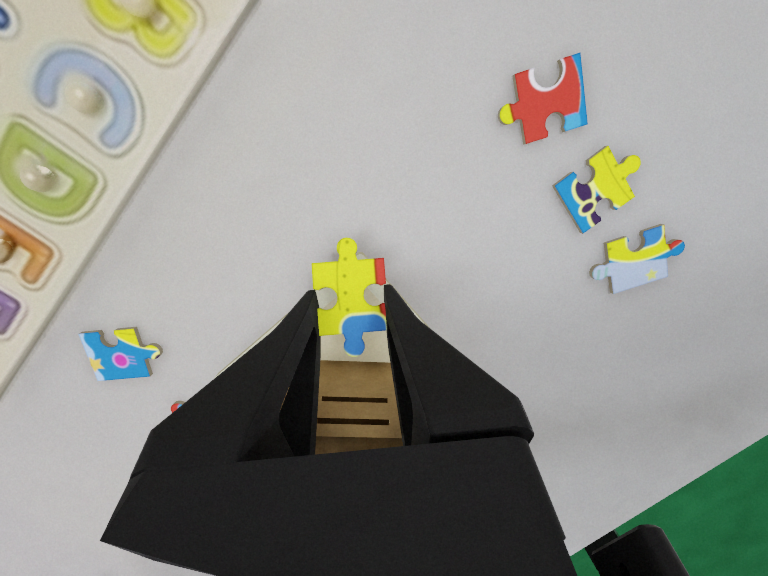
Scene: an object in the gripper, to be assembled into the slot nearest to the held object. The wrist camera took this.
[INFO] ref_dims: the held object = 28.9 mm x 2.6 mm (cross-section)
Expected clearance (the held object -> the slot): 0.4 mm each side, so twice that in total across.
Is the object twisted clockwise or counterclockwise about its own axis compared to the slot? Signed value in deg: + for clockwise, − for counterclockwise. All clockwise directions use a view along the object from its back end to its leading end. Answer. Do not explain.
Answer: +0.2
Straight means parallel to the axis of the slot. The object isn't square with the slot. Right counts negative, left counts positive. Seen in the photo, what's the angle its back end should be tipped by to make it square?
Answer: -6.6°
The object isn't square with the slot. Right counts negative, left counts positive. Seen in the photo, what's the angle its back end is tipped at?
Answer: 6.6°
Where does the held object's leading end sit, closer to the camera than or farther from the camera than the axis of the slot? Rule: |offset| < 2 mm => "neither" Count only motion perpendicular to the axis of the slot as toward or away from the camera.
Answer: Farther
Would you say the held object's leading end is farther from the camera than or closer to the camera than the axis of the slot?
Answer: Farther
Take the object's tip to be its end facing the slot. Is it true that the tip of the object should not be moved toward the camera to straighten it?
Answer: Yes
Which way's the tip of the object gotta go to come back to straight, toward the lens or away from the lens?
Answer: Away
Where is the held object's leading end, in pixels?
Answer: (355, 356)
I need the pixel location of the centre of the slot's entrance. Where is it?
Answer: (353, 421)
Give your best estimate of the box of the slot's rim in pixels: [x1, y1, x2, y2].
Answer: [315, 417, 389, 425]
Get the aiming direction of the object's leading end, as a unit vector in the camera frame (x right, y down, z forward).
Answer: [0.08, 0.99, -0.07]
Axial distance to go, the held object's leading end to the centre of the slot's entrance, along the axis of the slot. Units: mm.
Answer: 27.7 mm
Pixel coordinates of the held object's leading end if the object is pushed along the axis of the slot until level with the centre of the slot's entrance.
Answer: (352, 415)
